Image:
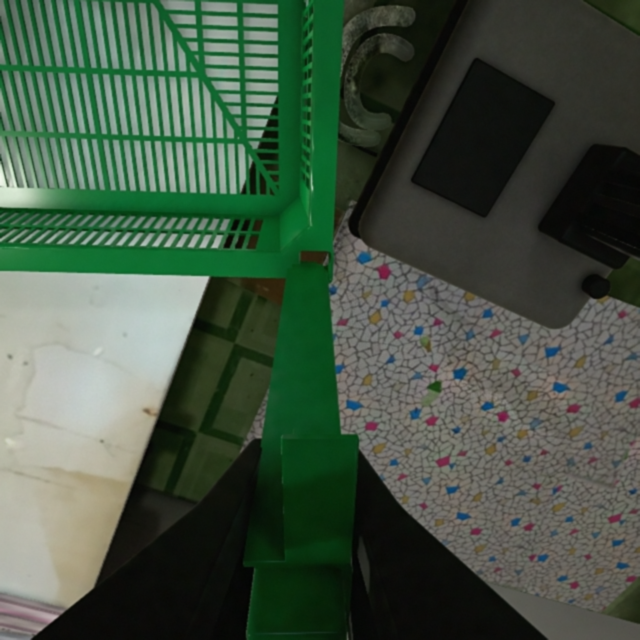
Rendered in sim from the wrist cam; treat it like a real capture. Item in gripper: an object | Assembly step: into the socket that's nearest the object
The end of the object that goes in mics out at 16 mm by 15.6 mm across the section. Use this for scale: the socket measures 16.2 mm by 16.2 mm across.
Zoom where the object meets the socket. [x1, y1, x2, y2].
[250, 220, 360, 330]
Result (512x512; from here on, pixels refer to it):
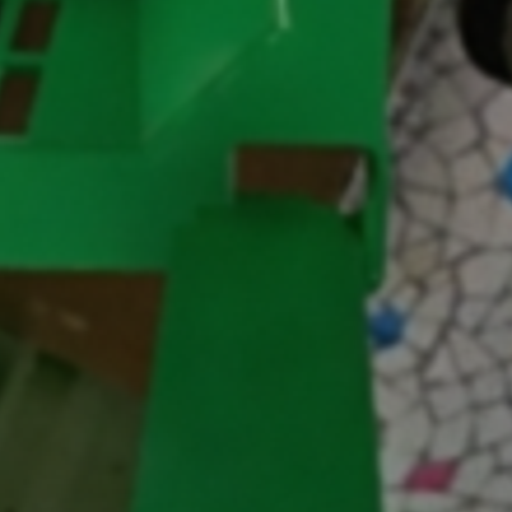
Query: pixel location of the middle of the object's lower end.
[270, 272]
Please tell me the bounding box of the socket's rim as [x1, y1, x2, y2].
[227, 142, 378, 286]
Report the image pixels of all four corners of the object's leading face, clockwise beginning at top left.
[196, 203], [343, 204], [341, 340], [198, 339]
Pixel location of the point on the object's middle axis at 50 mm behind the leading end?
[263, 479]
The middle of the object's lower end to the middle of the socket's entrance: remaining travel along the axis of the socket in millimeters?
6.1 mm
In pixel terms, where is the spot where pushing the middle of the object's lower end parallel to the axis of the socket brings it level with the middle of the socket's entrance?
[270, 253]
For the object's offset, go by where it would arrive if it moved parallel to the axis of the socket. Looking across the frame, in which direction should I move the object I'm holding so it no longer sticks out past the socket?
To the right.
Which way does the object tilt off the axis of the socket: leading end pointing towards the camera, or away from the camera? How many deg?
Towards, 1.0°
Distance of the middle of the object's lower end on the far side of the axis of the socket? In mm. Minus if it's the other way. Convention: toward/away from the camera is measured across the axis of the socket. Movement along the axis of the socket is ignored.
4.5
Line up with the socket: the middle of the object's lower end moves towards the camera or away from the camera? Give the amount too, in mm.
Towards, 4.5 mm
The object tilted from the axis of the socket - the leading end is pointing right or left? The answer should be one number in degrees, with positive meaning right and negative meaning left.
-0.2
